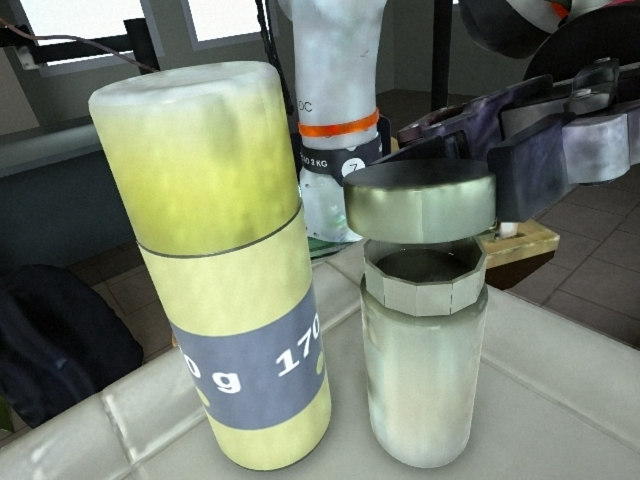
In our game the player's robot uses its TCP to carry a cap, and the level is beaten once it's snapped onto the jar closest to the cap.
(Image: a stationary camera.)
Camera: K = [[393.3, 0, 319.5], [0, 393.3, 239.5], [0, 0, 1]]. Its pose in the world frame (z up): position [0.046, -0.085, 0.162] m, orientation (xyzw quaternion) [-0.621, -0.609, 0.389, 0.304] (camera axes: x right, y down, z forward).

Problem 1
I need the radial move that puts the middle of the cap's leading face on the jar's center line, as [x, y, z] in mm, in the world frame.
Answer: [-1.5, 1.8, 0.0]

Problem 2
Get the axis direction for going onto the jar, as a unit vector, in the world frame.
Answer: [0.00, 0.00, -1.00]

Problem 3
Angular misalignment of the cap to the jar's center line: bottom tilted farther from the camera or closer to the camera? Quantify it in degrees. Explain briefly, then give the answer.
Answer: Bottom at (417, 218)
10 mm back along its center line: (416, 186)
If it were straight, that would be at (418, 188)
The difference has a component of 2.7 px farther from the camera
At about 1.41 px/mm, that's 2.7 / 1.41 = 1.9 mm
Its top leans asin(1.9 / 10) = 11° that way, so its bottom points closer to the camera
Final answer: Closer, 11°

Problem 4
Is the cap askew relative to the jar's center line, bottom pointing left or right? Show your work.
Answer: Bottom at (417, 218)
10 mm back along its center line: (416, 186)
If it were straight, that would be at (418, 188)
The difference has a component of 1.5 px left
At about 3.53 px/mm, that's 1.5 / 3.53 = 0.4 mm
Its top leans asin(0.4 / 10) = 2° that way, so its bottom points right
Final answer: Right

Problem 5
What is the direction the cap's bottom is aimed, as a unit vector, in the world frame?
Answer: [0.19, 0.01, -0.98]

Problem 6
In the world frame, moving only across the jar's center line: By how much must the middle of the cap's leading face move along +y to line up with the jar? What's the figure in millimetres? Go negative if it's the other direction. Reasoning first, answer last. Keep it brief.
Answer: Move right ≈ 1.5 mm, along [0.18, 0.98, 0.00]
Move farther from the camera ≈ 1.8 mm, along [-0.98, 0.18, 0.00]
y: 1.5 × 0.98 + 1.8 × 0.18 = 1.8 mm
Final answer: 1.8

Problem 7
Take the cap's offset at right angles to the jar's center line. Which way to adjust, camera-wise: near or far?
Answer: Far.

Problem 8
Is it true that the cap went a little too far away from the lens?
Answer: No

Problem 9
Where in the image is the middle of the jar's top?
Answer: (422, 248)

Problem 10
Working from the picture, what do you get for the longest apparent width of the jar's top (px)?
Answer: 123 px

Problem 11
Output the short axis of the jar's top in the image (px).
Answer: 65 px

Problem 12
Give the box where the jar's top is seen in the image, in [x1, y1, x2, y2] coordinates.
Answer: [363, 220, 485, 285]

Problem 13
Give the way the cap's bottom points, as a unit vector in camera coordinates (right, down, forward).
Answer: [0.11, 0.94, 0.34]

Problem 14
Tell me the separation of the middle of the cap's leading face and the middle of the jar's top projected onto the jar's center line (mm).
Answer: 12.1 mm

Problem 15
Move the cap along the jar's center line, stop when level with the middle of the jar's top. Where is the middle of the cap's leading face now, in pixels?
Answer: (417, 251)
